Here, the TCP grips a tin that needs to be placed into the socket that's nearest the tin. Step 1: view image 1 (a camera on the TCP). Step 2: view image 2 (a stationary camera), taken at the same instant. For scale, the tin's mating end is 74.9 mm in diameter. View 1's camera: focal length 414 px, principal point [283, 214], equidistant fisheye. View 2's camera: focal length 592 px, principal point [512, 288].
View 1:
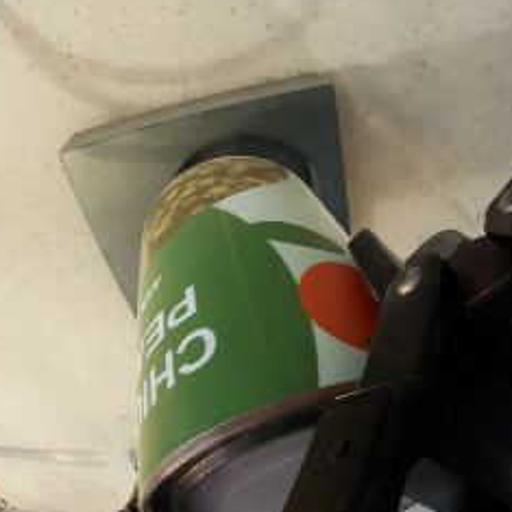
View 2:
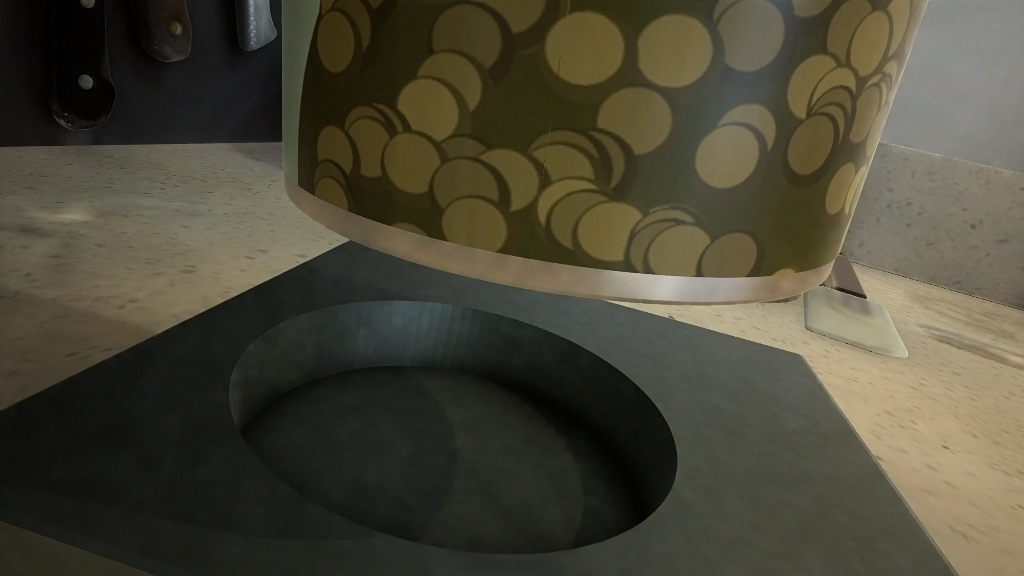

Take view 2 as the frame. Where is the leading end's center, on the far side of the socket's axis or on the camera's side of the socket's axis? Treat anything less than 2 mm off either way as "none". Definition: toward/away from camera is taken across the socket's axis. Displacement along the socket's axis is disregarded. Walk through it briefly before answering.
View 2: leading end at [555, 203], socket at [465, 388]
View 1: leading end at [234, 242], socket at [245, 206]
Let g be the gap along the axis, d the offset away from view 2's camera, and s the offset to the right in view 2
s ≈ 7.1 mm
In view 2 it looks 28.9 mm out along the axis: 0.87 g + 0.49 d - 0.02 s = 28.9
In view 1 it looks 13.5 mm out along the axis: 0.49 g + 0.87 d + 0.11 s = 13.5
Solving: g = 36.8 mm, d = -6.1 mm
So: Camera's side
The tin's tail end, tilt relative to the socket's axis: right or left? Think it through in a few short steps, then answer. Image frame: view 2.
Leading end at [555, 203]
20 mm back along its center line: [579, 59]
If it were straight, that would be at [591, 61]
The difference has a component of 12.5 px left
At about 7.37 px/mm, that's 12.5 / 7.37 = 1.7 mm
Its tail end leans asin(1.7 / 20) = 5° that way, so its leading end points right
So: Left
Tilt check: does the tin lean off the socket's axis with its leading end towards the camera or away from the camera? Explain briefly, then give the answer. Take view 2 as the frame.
If it were straight, the tin would be seen about 80° from end-on
It's seen about 78° from end-on
Its tail end leans 80 - 78 = 2° towards the camera, so its leading end points away from the camera
So: Away
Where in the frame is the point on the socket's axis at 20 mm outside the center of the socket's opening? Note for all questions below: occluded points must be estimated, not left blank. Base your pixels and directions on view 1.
[250, 227]
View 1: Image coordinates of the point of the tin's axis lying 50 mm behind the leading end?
[260, 321]
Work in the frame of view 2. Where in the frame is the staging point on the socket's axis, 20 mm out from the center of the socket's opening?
[489, 283]
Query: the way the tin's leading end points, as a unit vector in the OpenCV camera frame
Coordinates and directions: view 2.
[-0.13, 0.92, 0.36]
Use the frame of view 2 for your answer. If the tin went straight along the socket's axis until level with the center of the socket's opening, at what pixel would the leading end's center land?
[501, 414]
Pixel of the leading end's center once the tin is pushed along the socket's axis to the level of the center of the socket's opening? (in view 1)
[227, 201]
